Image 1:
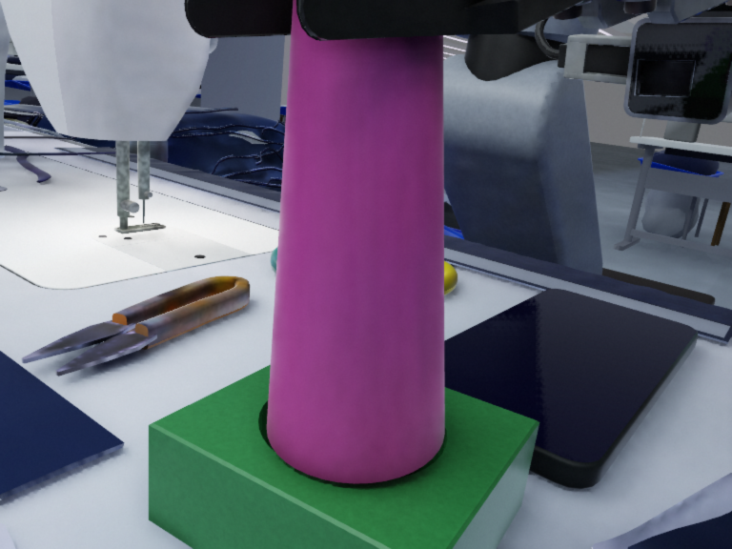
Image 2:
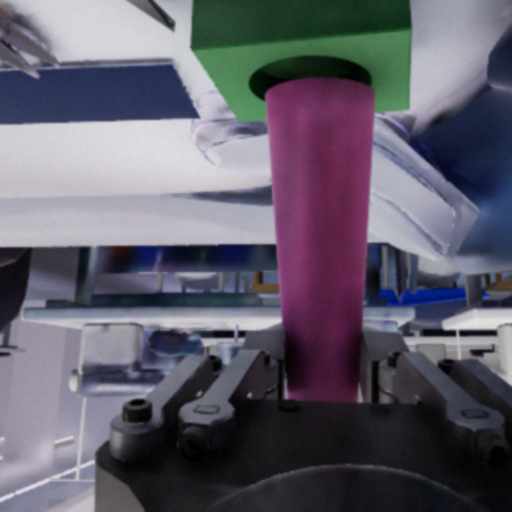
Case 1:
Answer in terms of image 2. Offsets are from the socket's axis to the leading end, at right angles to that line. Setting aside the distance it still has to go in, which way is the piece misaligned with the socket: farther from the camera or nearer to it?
Farther

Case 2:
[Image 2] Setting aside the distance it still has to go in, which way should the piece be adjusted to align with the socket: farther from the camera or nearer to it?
Nearer

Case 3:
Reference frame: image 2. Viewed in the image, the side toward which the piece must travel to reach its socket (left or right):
Left

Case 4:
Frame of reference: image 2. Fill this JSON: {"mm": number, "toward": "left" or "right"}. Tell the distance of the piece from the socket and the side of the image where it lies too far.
{"mm": 3, "toward": "right"}

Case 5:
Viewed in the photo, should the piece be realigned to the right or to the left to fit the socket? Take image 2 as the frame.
Left

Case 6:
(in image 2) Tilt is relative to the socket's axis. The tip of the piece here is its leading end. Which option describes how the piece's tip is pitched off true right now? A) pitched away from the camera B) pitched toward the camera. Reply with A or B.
B
